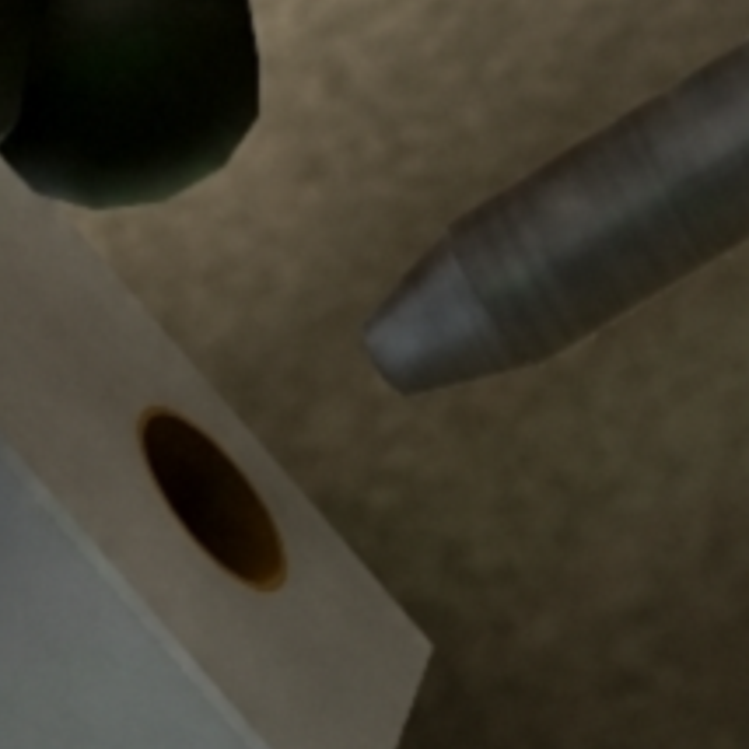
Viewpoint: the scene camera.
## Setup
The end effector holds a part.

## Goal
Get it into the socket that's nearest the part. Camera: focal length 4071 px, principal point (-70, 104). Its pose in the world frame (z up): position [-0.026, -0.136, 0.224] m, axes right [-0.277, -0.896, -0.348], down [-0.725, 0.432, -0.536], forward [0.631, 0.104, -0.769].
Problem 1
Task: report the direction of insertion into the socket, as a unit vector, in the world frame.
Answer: [0.00, 0.94, -0.35]

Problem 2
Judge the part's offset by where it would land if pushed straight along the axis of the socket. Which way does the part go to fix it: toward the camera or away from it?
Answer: Away from the camera, 6 mm.

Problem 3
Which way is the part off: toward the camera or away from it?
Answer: Toward the camera, 6 mm.

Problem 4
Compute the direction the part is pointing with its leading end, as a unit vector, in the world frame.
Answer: [-0.01, 0.98, -0.17]

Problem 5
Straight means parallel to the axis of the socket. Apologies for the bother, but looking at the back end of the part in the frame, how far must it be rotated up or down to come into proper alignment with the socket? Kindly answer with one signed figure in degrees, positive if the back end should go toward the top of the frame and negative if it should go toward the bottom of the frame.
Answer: +6°

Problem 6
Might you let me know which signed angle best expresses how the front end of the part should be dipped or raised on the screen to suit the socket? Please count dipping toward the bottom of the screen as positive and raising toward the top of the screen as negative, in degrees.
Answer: +6°

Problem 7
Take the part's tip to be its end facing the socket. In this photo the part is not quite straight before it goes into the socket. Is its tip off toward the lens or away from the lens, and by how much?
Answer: Toward the lens, 9°

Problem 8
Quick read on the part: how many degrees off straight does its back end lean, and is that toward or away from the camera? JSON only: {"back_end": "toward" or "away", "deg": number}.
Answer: {"back_end": "away", "deg": 9}

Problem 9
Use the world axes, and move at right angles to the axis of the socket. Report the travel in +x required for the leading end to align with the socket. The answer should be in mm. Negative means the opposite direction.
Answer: 3

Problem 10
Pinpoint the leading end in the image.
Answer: (380, 363)

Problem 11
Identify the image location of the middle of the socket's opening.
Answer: (212, 498)

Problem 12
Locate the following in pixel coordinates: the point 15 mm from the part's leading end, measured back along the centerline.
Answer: (654, 196)

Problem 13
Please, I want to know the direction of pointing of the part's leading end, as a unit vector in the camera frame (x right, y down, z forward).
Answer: [-0.82, 0.53, 0.23]

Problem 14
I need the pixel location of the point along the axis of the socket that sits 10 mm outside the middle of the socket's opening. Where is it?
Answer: (365, 383)

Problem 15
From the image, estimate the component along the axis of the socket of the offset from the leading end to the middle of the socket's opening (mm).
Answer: 13 mm

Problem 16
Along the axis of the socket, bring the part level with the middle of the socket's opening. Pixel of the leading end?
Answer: (173, 519)

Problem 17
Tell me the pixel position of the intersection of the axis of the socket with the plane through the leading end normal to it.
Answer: (415, 345)

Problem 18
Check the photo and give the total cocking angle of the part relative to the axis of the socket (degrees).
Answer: 11°
